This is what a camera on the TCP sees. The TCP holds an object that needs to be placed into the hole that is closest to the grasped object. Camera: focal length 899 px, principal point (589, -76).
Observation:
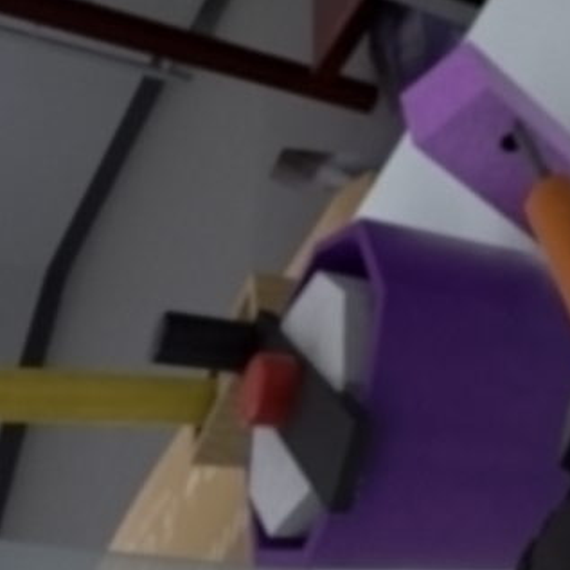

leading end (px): (516, 122)
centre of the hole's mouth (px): (512, 142)
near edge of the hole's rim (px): (508, 133)
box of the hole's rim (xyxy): [500, 131, 524, 152]
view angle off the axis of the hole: 41 deg
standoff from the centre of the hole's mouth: 2 mm
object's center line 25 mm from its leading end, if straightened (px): (538, 178)
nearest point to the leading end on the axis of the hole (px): (513, 145)
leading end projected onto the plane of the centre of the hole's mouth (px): (514, 119)
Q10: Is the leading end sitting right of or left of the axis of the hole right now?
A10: right
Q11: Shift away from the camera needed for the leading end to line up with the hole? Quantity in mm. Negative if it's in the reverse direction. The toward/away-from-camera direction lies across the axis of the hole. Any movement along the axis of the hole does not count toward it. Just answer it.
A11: 8
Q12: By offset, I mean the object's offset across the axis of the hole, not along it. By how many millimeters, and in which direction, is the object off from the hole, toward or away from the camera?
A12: 8 mm toward the camera
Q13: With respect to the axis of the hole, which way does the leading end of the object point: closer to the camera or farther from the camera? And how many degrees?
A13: 11 deg farther
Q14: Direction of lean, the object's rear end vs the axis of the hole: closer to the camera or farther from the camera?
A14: closer
